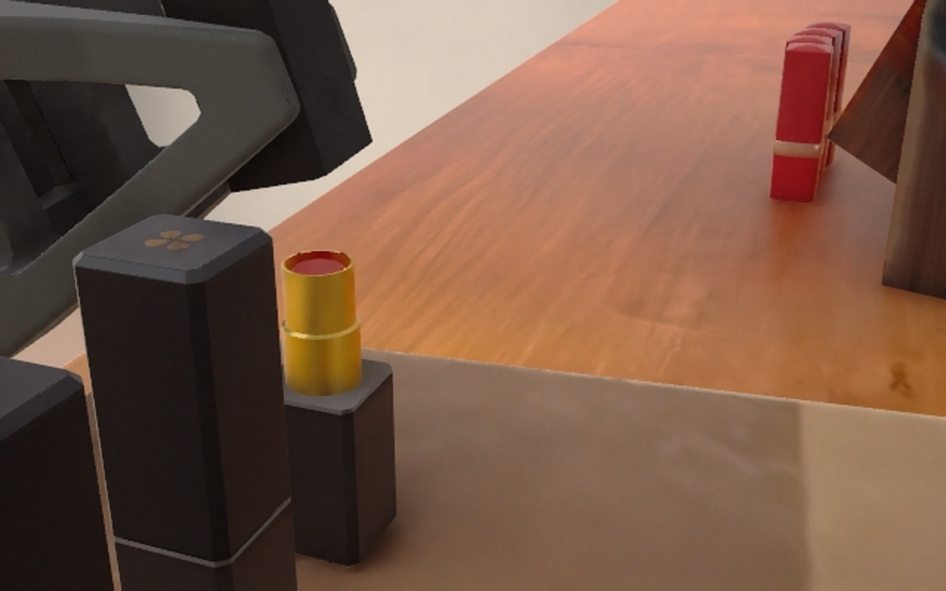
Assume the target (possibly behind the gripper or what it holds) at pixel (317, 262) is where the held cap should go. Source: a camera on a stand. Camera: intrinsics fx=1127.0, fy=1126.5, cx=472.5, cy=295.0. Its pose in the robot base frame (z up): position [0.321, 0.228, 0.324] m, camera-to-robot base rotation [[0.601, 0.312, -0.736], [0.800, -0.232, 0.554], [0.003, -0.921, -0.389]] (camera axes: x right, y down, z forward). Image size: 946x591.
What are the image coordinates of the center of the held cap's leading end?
[302, 166]
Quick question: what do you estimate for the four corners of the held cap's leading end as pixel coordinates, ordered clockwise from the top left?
[223, 194], [284, 154], [377, 138], [321, 179]
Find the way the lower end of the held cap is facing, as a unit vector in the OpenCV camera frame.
[0.27, 0.90, 0.36]
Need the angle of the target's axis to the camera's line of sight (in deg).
69.0°
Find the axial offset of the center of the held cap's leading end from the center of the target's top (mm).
17.3 mm
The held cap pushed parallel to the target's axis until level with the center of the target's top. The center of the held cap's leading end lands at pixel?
[307, 256]
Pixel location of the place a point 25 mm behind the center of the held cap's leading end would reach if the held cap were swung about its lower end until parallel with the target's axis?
[293, 23]
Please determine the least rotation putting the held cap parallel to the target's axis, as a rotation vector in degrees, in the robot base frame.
[-12, 10, 0]
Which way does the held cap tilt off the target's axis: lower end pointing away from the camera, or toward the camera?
toward
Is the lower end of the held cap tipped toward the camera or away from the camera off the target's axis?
toward
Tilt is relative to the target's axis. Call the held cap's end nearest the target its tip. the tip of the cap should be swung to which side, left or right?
left
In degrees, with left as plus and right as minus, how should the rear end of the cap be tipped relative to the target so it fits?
-15.2°
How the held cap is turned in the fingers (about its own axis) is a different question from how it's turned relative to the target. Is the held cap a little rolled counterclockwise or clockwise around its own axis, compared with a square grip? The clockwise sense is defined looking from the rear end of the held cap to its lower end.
clockwise
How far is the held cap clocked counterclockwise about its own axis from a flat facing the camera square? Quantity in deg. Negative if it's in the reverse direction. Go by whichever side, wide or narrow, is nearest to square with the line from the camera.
-35.6
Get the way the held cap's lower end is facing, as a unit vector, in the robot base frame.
[0.18, 0.20, -0.96]
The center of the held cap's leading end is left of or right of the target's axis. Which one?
left
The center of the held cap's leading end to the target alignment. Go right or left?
right
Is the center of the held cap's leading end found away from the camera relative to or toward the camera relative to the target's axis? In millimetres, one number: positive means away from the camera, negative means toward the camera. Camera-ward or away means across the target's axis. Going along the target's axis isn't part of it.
+3.2
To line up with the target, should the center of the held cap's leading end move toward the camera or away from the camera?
toward
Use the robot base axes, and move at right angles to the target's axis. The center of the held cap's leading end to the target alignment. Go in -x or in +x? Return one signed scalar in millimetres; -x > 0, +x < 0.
-3.7
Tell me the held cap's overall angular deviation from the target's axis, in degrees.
15.6°
